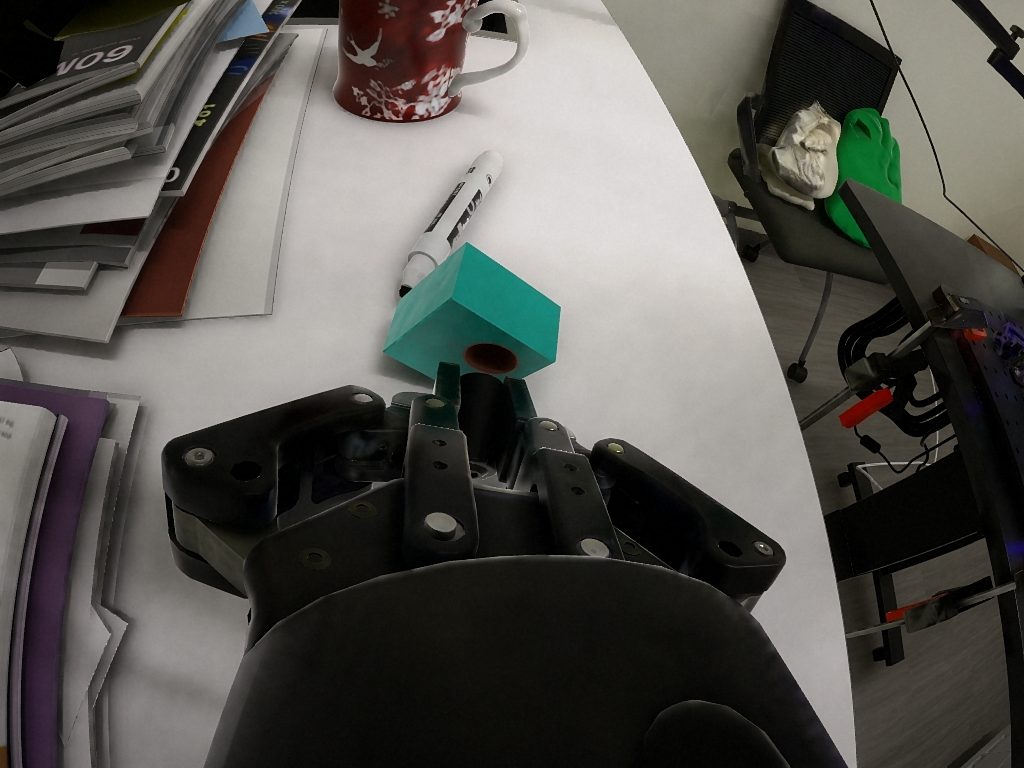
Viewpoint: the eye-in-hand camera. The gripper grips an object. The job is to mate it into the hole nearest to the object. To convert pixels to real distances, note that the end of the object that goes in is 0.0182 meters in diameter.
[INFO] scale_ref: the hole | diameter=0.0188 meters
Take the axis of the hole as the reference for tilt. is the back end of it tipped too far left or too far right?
right
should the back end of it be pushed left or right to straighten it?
left
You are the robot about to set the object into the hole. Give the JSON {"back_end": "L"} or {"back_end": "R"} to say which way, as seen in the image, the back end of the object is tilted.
{"back_end": "R"}
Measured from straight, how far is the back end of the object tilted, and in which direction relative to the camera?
2°, away from the camera
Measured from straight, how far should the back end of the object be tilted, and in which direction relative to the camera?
2°, toward the camera
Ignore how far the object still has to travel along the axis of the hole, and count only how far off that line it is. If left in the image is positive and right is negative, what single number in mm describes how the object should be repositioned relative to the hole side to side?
-1.9 mm
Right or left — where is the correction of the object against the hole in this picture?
Right
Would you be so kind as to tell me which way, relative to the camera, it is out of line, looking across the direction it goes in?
Away from the camera
